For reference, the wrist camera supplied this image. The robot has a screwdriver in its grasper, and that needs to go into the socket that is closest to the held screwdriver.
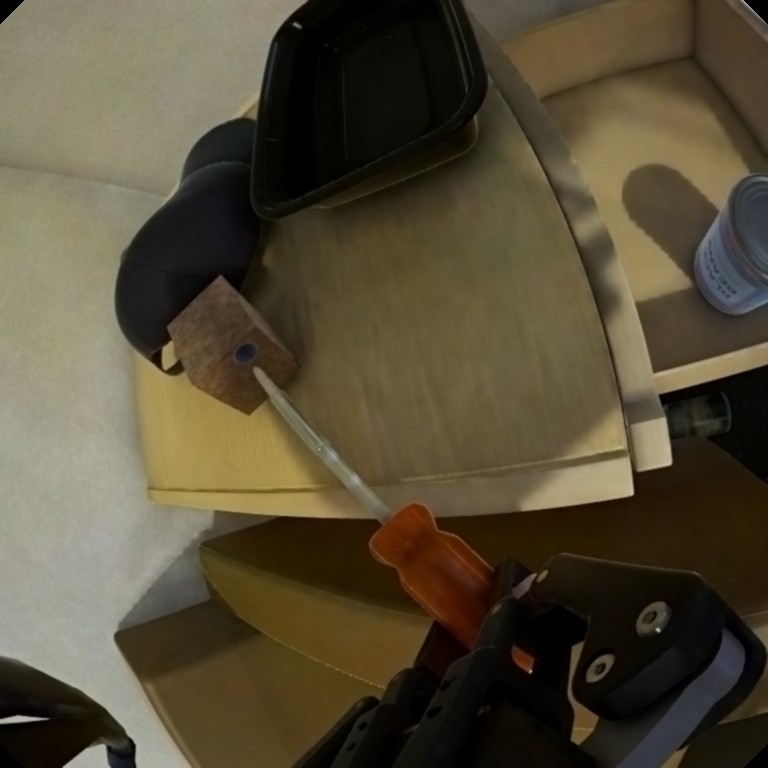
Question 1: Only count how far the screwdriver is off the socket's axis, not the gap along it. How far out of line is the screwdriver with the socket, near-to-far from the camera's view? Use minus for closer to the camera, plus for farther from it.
-5.3 mm
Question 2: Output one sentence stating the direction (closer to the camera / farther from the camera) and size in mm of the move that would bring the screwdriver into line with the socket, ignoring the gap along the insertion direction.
Move it 5.3 mm farther from the camera.
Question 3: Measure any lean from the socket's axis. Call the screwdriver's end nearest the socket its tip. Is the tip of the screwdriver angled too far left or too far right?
Too far left
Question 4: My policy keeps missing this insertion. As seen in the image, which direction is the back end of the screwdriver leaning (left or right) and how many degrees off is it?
Right, 5 degrees
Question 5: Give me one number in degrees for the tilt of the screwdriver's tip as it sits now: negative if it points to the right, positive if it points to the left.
+5°
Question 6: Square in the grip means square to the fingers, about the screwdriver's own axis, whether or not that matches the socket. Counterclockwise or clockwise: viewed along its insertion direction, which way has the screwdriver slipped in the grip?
It has slipped clockwise in the grip.
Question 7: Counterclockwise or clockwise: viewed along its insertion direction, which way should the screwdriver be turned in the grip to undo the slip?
It should be turned counterclockwise in the grip.
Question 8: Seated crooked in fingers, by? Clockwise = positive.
+31°
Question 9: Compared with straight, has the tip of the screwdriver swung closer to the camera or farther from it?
closer
